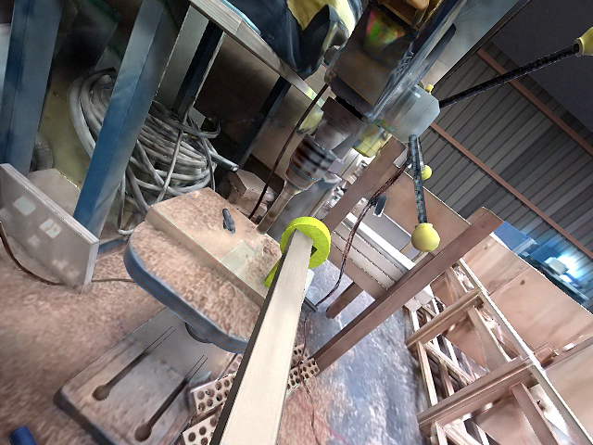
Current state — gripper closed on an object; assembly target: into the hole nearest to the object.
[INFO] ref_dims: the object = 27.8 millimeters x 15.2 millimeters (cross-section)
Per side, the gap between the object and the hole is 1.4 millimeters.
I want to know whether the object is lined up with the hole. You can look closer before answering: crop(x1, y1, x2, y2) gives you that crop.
crop(250, 210, 350, 310)
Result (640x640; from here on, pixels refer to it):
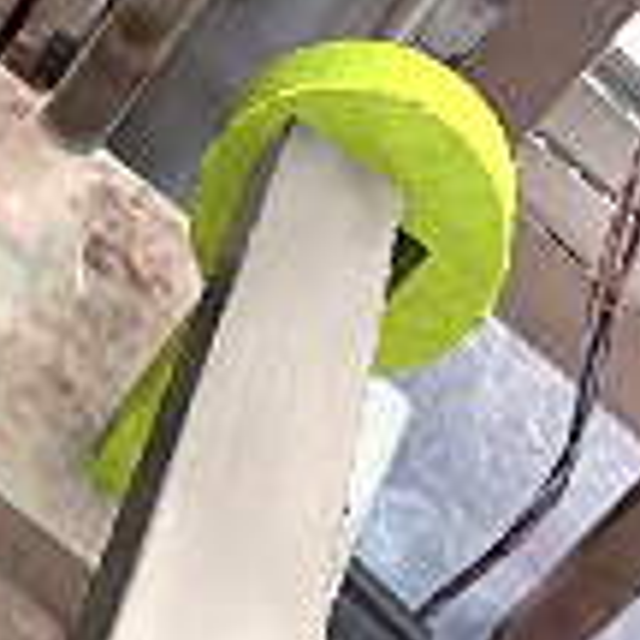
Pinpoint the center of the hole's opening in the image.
[347, 235]
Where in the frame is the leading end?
[326, 179]
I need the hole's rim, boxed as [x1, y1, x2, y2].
[263, 159, 432, 309]
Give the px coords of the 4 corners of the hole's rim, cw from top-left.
[316, 159], [432, 252], [376, 309], [263, 219]
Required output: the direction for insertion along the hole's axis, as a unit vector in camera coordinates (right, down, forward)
[0.15, -0.36, 0.92]
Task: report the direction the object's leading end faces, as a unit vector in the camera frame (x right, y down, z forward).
[0.14, -0.37, 0.92]
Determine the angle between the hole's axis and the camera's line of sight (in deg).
28
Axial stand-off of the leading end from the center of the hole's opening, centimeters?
Unclear at this size: probably 0.00 to 2.10 cm. A closer look would settle it.
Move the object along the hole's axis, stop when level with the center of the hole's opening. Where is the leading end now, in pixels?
[327, 178]
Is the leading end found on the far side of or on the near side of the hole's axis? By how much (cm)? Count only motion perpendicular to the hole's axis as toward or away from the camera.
1.10 cm to the near side
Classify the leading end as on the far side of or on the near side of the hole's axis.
Near side
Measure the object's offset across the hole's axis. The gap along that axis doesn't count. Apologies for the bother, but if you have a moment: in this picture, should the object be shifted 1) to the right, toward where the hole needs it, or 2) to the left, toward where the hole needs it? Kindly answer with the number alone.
1
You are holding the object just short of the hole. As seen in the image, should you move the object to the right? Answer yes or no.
Yes
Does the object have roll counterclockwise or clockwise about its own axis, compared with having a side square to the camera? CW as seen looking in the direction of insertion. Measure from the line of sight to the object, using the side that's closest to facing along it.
Clockwise
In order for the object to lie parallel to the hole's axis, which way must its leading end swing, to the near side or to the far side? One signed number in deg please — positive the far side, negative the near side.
0
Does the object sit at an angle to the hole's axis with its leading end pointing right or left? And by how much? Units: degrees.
1 degree left
